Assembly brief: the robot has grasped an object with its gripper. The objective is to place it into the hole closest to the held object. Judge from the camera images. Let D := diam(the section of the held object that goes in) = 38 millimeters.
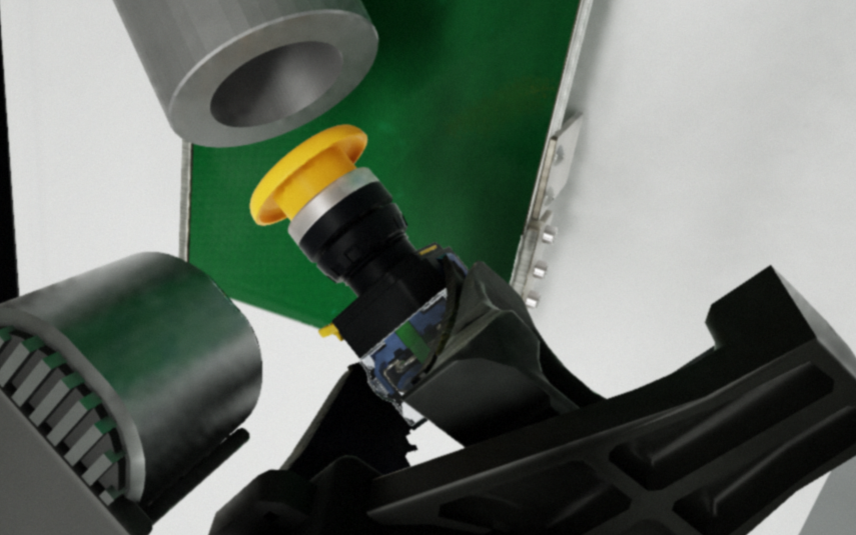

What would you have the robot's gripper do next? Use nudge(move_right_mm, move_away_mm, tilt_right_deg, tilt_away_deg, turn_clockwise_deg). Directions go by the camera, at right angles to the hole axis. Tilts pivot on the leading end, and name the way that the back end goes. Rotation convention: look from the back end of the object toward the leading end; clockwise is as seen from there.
nudge(3.8, -3.0, -12, -4, 0)
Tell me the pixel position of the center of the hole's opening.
(278, 87)
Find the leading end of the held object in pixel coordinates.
(300, 164)
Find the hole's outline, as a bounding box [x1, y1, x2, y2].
[210, 41, 343, 127]
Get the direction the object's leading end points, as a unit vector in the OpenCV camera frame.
[-0.62, -0.78, 0.07]
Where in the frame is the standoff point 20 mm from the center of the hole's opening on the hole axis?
(309, 150)
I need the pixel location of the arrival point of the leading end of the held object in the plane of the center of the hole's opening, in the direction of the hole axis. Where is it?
(267, 97)
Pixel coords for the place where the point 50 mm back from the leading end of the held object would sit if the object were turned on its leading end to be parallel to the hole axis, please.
(379, 329)
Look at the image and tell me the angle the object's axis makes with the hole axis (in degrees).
13 degrees
